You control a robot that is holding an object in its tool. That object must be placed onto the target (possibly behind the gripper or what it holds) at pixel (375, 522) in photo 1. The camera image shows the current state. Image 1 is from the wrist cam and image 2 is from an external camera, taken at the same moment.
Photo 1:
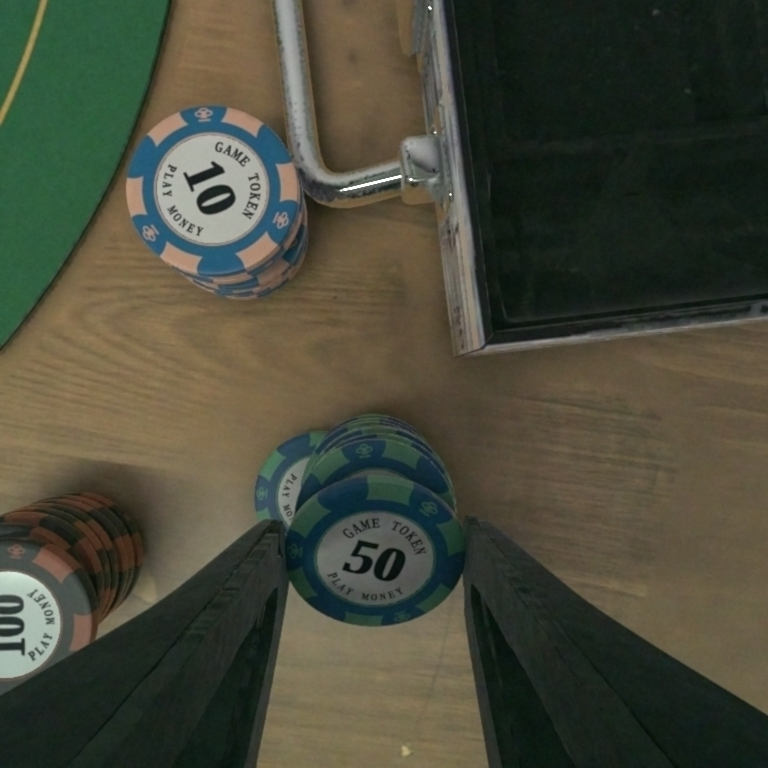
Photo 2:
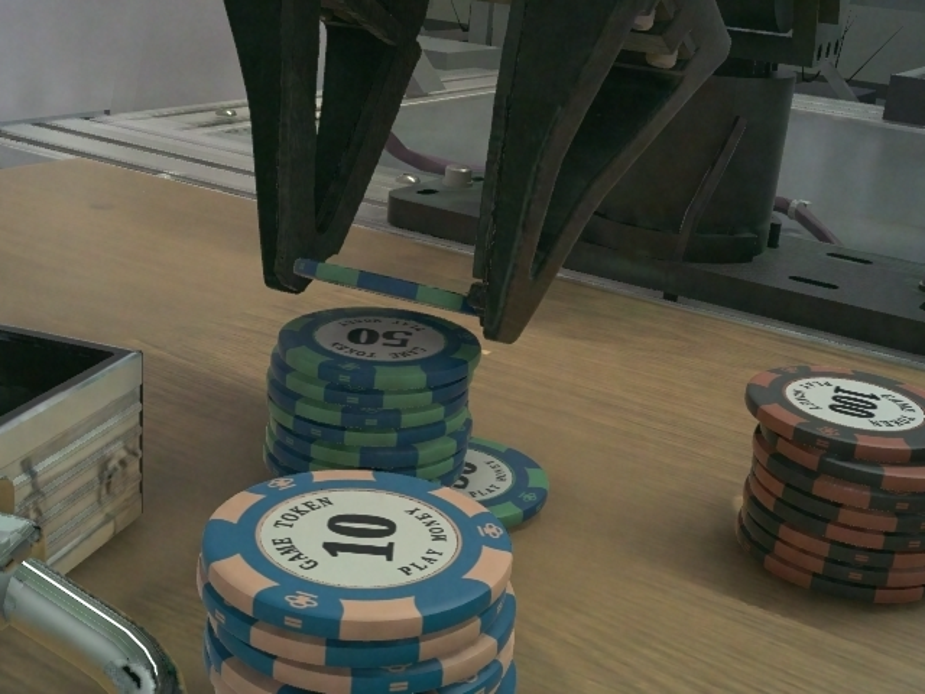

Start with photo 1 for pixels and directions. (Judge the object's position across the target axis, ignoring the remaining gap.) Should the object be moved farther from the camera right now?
No
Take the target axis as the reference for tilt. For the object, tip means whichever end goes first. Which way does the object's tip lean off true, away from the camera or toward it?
Toward
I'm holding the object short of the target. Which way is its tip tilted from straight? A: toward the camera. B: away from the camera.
A
